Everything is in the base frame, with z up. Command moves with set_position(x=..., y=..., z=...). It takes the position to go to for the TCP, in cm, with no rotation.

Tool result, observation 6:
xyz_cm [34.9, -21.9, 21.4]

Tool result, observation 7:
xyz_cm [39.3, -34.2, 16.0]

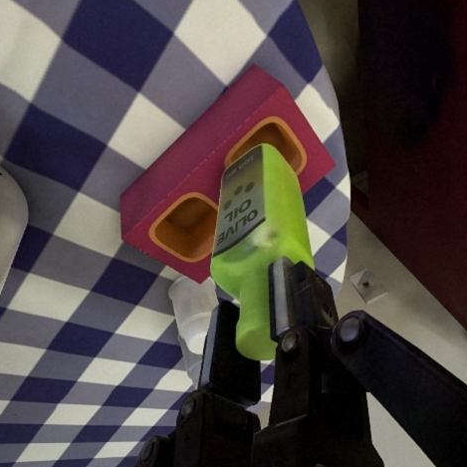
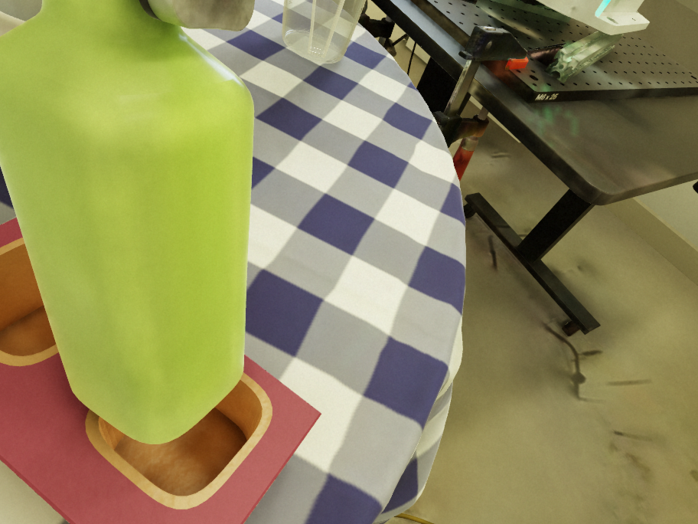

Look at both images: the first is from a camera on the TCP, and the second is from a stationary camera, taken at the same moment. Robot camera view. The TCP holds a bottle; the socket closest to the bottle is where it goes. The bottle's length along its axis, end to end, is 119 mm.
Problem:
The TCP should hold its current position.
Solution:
set_position(x=39.3, y=-34.2, z=16.0)
